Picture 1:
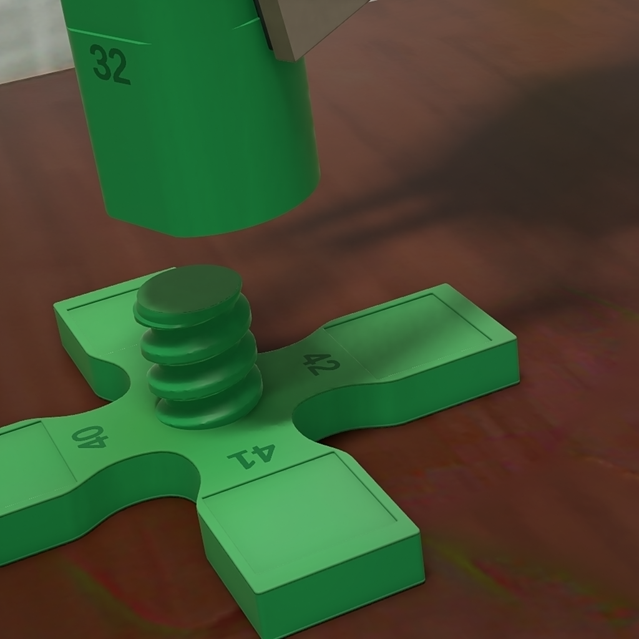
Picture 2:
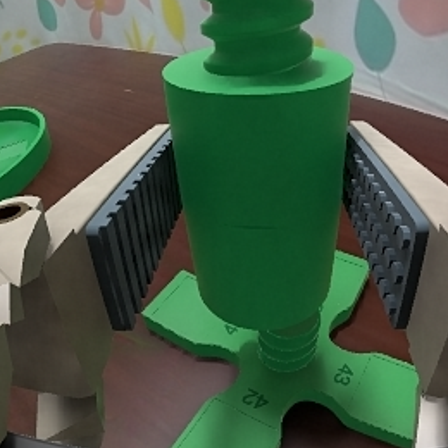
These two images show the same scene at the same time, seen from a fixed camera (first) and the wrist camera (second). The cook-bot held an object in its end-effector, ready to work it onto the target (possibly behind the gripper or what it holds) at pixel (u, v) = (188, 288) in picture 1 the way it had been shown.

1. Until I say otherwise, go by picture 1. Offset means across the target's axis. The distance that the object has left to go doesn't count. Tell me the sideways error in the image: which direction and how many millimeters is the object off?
Right, 8.1 mm
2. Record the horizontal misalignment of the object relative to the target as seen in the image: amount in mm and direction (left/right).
8.1 mm right
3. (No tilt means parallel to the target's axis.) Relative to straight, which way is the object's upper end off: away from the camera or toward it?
Its upper end is off toward the camera.
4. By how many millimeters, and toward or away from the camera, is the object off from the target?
4.5 mm toward the camera.
